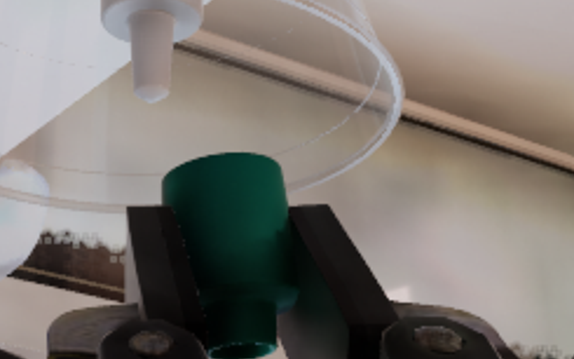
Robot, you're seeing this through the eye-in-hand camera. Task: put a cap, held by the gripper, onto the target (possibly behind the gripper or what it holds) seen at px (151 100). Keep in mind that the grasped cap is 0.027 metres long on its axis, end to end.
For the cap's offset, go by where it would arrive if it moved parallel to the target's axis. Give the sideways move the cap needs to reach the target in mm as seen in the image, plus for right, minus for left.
-10.9 mm
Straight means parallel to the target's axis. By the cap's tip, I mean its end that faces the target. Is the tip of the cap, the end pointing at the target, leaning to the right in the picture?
No
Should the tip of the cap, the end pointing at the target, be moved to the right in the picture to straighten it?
Yes
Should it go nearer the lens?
No
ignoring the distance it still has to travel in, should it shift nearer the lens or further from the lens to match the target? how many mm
further from the lens, 10.0 mm
